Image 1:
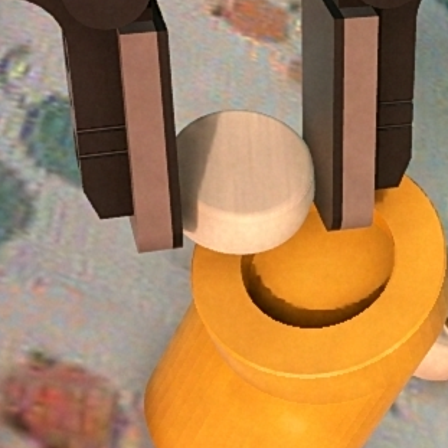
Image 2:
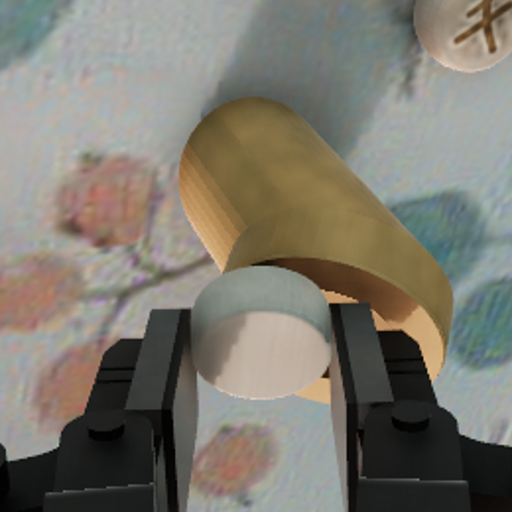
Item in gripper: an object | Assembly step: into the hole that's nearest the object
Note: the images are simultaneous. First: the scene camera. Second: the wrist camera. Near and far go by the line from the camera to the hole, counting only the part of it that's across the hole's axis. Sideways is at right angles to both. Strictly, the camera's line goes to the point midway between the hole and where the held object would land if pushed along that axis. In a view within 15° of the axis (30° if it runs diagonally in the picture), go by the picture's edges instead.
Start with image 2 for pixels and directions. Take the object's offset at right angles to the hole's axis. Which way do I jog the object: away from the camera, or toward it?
away
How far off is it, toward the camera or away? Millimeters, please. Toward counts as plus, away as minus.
+9 mm
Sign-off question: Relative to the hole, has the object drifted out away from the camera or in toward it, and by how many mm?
In toward the camera, 9 mm
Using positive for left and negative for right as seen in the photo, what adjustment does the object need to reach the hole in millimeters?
-12 mm
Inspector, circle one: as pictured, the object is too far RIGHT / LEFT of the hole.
Left
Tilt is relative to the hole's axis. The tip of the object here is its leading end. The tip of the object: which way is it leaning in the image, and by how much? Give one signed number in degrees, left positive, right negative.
15°
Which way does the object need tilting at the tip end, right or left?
Right
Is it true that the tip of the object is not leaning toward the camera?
Yes
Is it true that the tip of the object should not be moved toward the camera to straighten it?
No
